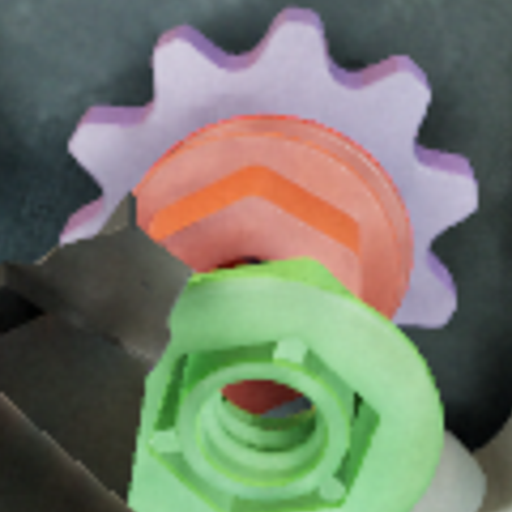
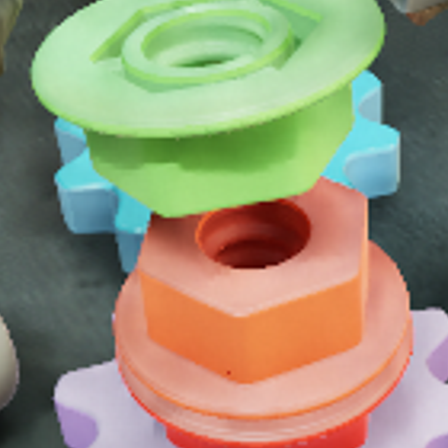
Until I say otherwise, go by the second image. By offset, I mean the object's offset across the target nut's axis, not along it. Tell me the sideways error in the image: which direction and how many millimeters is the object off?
Left, 2.4 mm

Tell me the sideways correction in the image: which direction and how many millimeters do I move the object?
Right, 2.4 mm

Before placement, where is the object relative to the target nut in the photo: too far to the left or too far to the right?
It's too far to the left.

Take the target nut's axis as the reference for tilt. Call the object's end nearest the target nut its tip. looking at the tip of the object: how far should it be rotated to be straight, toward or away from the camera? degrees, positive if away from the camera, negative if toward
+6.9°

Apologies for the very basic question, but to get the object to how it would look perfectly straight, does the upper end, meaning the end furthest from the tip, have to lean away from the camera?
No

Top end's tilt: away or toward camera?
away

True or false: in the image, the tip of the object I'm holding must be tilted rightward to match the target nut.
False

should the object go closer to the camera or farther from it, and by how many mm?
farther from the camera, 1.9 mm

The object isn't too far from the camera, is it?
No, it isn't.

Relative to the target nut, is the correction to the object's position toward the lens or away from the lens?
Away from the lens
